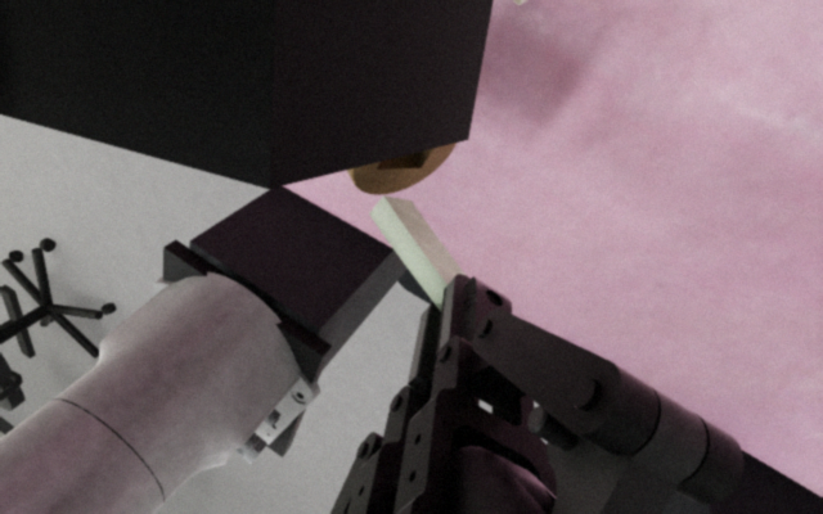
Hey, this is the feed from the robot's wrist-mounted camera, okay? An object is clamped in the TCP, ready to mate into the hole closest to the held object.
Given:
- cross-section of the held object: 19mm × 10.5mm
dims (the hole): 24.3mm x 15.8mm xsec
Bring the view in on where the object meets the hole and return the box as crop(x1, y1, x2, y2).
crop(280, 60, 520, 300)
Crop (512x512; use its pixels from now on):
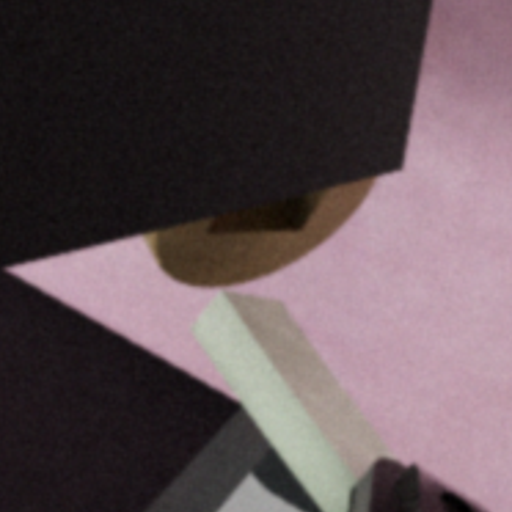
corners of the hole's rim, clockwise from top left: (241, 172), (339, 173), (301, 230), (204, 234)
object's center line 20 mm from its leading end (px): (297, 392)
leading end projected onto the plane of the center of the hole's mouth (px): (199, 251)
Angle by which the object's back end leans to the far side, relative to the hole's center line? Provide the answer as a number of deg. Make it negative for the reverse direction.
0
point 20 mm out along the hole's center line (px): (323, 282)
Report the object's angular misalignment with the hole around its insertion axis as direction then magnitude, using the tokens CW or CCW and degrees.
CW 18
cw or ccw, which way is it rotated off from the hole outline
cw
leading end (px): (236, 314)
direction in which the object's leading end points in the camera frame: [-0.56, -0.74, 0.38]
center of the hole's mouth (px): (272, 203)
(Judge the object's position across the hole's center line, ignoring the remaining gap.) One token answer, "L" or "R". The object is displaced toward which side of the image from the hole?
L
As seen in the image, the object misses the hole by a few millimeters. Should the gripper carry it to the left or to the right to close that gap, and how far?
To the right, 16.7 mm
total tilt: 7°
